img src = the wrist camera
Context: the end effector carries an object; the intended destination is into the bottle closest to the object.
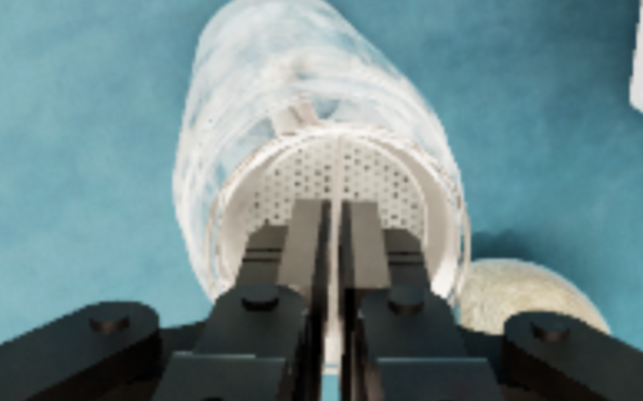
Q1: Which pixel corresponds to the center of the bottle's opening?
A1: (329, 223)

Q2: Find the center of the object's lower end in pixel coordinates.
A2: (335, 226)

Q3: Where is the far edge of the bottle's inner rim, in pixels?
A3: (366, 333)

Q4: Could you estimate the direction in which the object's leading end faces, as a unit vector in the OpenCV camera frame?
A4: [-0.10, -0.19, 0.98]

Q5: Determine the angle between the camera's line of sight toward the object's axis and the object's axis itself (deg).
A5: 20 degrees

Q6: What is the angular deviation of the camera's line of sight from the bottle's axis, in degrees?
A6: 21 degrees

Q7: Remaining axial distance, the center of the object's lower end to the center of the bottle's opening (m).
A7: 0.0045 m

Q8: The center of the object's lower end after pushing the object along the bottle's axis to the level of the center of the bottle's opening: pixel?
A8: (332, 219)

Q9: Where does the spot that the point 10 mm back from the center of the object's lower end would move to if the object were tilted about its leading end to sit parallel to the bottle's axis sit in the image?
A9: (341, 244)

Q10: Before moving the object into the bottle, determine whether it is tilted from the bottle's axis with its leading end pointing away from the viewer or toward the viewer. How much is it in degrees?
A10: Away, 2 degrees

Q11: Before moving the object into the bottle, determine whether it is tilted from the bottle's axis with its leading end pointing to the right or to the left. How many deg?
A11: Right, 4 degrees

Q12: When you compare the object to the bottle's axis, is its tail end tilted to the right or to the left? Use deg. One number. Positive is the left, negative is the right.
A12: 4

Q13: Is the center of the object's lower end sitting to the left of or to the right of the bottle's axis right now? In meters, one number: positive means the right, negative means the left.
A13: 0.0010

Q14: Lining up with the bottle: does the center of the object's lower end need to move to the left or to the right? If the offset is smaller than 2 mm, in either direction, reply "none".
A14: none
